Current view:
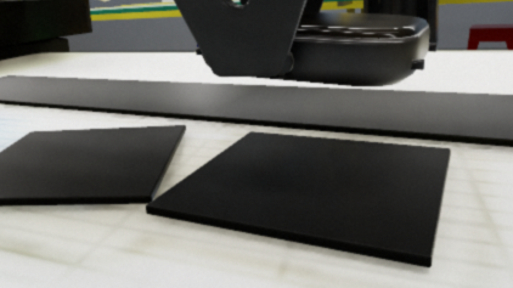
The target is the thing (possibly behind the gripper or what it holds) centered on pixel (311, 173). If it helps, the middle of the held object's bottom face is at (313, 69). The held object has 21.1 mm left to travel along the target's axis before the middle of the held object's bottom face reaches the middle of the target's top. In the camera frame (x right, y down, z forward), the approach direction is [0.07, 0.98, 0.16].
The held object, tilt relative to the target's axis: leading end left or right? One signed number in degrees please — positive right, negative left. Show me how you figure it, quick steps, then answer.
Leading end at (313, 69)
10 mm back along its center line: (314, 29)
If it were straight, that would be at (311, 29)
The difference has a component of 2.1 px right
At about 4.27 px/mm, that's 2.1 / 4.27 = 0.5 mm
Its rear end leans asin(0.5 / 10) = 3° that way, so its leading end points left
Final answer: -3

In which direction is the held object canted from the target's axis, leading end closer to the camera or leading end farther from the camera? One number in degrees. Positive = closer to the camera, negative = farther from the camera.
-1

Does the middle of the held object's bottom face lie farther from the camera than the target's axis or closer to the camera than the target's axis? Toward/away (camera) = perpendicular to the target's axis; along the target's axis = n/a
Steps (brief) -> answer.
Leading end at (313, 69), target at (311, 173)
Gap along the axis ≈ 21.1 mm
Pushed straight on, it lands at (316, 152)
Its miss has a component of 21.6 px farther from the camera
Scale that way ≈ 1.54 px/mm
Offset = 21.6 / 1.54 = 14.0 mm
Final answer: Farther

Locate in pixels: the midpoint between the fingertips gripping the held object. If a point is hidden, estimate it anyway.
(269, 58)

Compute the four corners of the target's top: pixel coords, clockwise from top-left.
(143, 205), (251, 129), (451, 147), (433, 264)

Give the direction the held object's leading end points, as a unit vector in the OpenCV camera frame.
[0.03, 0.98, 0.19]

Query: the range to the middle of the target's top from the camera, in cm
11.1 cm
